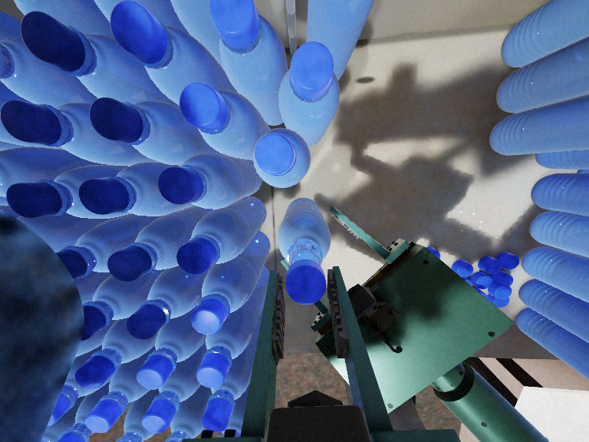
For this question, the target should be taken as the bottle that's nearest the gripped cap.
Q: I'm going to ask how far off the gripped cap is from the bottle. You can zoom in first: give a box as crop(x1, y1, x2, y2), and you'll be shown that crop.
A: crop(260, 220, 360, 320)
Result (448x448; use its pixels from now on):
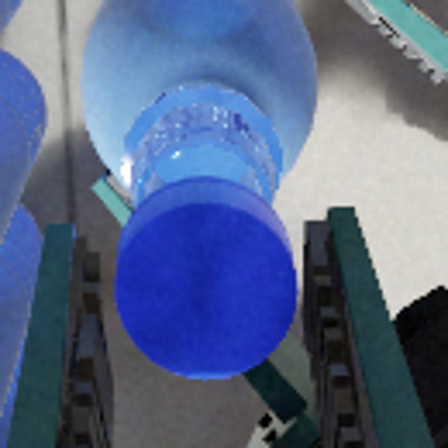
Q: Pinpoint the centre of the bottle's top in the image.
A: [203, 200]
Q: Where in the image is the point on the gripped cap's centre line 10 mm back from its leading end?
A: [205, 285]
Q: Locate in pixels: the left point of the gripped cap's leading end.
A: [117, 262]
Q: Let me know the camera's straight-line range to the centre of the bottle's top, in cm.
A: 16.3 cm
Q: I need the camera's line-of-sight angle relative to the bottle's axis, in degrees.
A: 27°
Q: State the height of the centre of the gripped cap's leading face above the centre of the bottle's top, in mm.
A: 11 mm
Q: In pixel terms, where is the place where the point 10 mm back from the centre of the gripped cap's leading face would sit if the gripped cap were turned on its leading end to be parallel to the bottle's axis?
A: [205, 293]
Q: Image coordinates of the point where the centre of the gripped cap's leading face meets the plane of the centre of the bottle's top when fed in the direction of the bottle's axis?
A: [203, 228]
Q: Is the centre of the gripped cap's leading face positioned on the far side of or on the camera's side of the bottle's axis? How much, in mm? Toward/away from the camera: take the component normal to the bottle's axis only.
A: far side, 5 mm
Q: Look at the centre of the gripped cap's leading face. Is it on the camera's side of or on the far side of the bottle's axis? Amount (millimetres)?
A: far side, 5 mm
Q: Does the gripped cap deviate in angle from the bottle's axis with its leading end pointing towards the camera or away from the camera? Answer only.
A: away
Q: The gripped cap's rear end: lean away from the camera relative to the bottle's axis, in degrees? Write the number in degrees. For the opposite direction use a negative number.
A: -7
